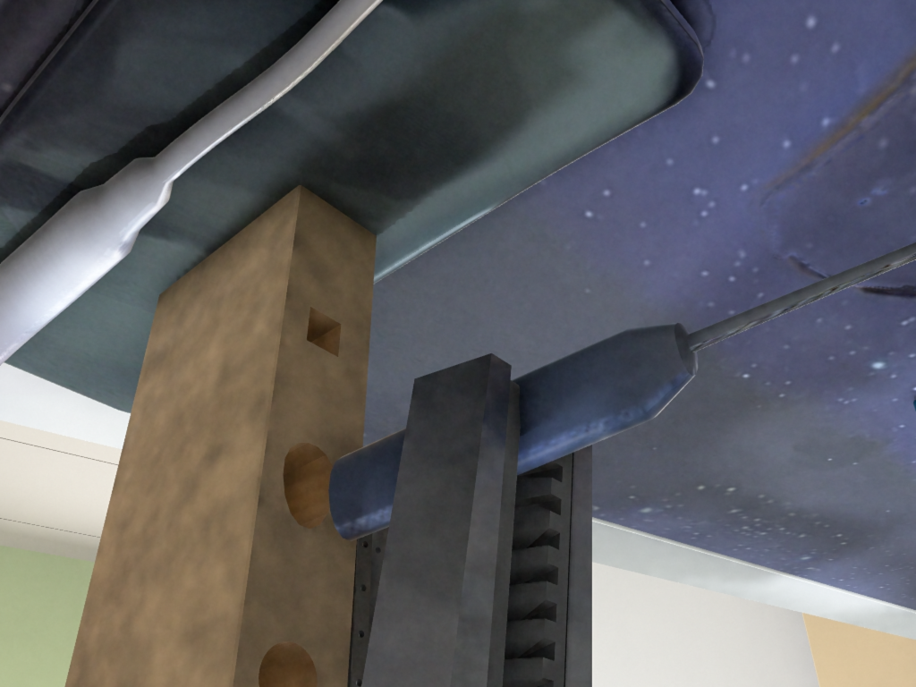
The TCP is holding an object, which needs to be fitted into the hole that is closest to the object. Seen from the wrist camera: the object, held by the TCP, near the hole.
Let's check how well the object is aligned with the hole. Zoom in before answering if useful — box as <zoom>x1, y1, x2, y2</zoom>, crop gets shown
<zoom>170, 187, 670, 687</zoom>
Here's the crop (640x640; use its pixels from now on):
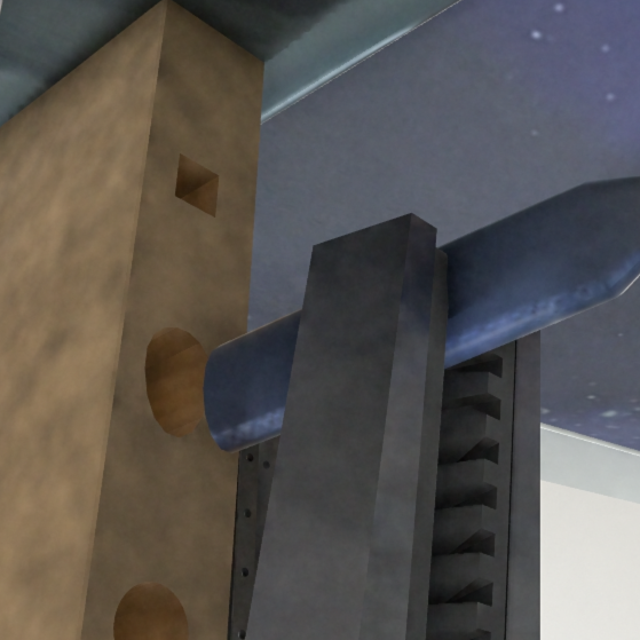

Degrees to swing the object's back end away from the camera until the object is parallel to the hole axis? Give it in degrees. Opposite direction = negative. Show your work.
Leading end at (226, 399)
30 mm back along its center line: (437, 311)
If it were straight, that would be at (438, 308)
The difference has a component of 2.6 px towards the camera
At about 5.69 px/mm, that's 2.6 / 5.69 = 0.5 mm
Its back end leans asin(0.5 / 30) = 1° that way, so its leading end points away from the camera
Answer: +1

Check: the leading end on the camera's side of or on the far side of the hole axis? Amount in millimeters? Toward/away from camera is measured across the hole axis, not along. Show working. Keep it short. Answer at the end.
Leading end at (226, 399), hole at (177, 380)
Gap along the axis ≈ 10.8 mm
Pushed straight in, it lands at (163, 426)
Its miss has a component of 30.5 px towards the camera
Scale that way ≈ 6.39 px/mm
Offset = 30.5 / 6.39 = 4.8 mm
Answer: Camera's side, 4.8 mm

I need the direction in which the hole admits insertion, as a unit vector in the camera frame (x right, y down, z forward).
[-0.74, 0.39, 0.55]

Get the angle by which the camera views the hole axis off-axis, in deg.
44°

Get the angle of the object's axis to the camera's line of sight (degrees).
45°
